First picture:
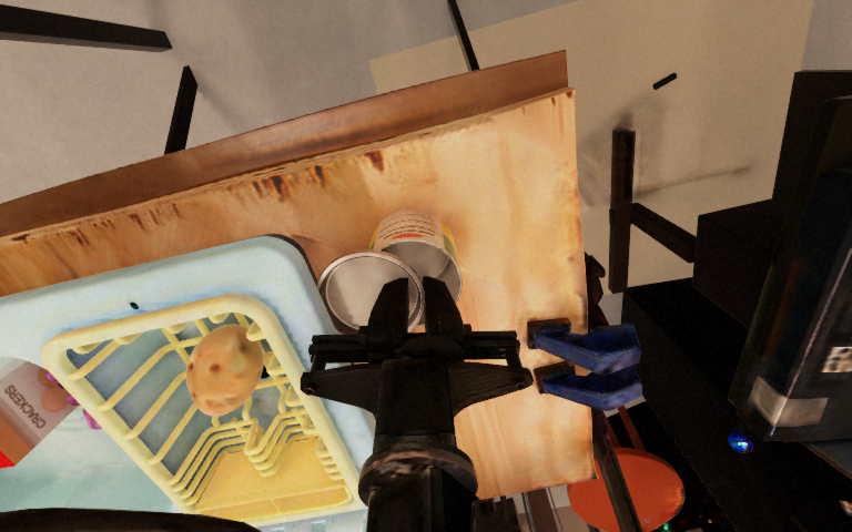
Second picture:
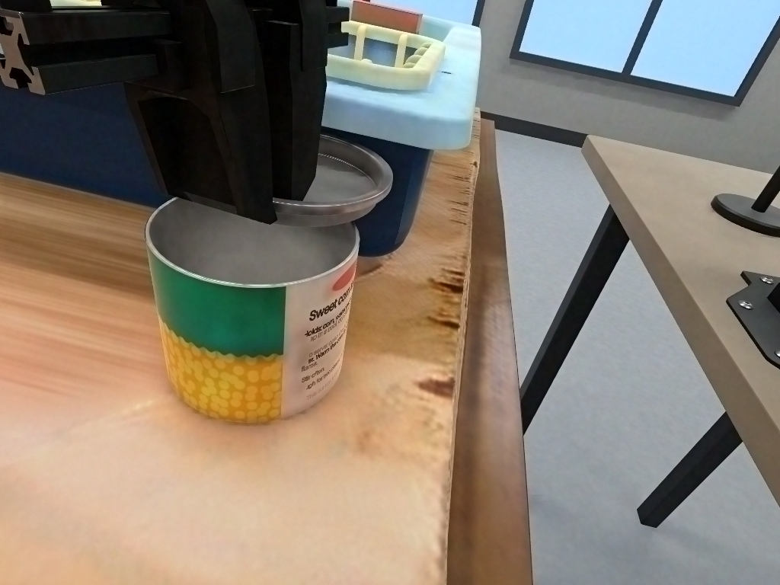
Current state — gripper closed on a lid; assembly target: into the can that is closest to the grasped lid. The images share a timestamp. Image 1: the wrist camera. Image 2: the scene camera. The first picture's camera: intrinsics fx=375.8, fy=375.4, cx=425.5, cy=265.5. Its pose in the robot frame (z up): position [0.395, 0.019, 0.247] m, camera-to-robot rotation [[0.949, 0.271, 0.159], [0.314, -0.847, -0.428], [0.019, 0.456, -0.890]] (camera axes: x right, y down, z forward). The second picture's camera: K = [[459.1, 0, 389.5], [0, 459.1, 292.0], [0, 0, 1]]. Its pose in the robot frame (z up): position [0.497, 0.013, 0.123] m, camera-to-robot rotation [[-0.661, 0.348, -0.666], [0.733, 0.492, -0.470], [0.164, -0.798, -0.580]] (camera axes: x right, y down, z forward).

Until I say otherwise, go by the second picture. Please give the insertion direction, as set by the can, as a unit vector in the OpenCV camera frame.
[-0.16, 0.80, 0.58]
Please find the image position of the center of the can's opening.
(258, 226)
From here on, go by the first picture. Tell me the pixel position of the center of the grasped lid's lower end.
(372, 293)
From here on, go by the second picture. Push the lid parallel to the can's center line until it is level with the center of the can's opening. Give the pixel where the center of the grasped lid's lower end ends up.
(295, 198)
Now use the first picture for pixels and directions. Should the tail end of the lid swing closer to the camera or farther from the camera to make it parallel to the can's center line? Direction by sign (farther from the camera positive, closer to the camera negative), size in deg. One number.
+1
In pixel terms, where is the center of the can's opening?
(411, 285)
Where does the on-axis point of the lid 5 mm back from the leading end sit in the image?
(371, 297)
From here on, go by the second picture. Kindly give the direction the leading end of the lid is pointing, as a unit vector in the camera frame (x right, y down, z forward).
[-0.17, 0.79, 0.59]
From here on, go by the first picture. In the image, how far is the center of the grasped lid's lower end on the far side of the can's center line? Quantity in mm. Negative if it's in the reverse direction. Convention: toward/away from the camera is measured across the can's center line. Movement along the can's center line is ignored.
+5.6
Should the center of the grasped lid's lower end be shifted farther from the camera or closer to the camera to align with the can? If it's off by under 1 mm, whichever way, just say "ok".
closer
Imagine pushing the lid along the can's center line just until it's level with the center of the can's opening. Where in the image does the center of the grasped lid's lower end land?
(373, 289)
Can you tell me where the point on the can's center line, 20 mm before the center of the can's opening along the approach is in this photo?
(411, 304)
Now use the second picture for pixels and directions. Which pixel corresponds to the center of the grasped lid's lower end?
(296, 185)
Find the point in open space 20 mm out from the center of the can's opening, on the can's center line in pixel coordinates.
(258, 161)
